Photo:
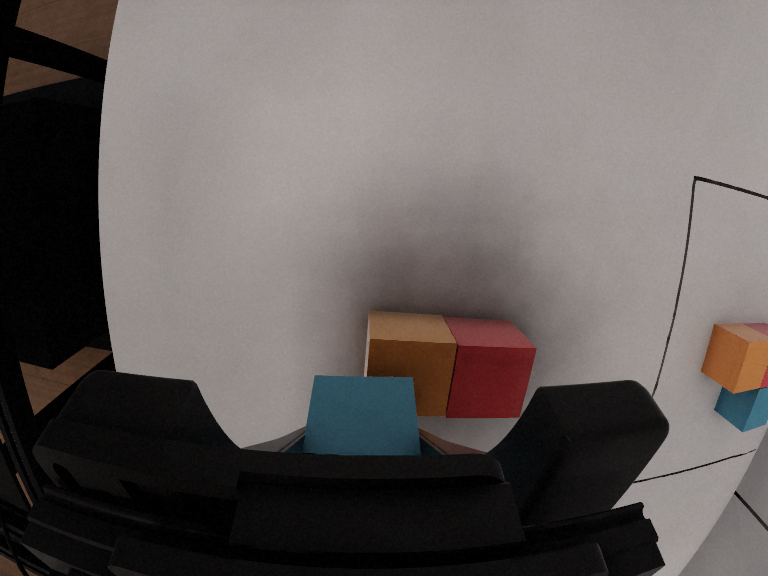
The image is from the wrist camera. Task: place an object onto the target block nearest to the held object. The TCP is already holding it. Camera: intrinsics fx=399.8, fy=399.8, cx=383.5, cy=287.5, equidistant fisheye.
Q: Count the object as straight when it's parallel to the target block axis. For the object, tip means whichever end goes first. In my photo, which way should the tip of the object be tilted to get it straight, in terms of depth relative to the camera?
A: Away from the camera

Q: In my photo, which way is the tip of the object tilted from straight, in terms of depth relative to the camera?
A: Toward the camera

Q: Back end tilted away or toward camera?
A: away

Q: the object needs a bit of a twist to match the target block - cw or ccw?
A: cw

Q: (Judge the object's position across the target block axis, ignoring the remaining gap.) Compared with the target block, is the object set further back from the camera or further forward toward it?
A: Further back

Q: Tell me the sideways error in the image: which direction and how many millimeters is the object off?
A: Left, 21.8 mm

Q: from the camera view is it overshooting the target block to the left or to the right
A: to the left

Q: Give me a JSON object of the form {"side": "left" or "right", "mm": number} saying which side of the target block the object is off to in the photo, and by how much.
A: {"side": "left", "mm": 21.8}

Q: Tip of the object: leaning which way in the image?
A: Right

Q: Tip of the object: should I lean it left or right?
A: Left.
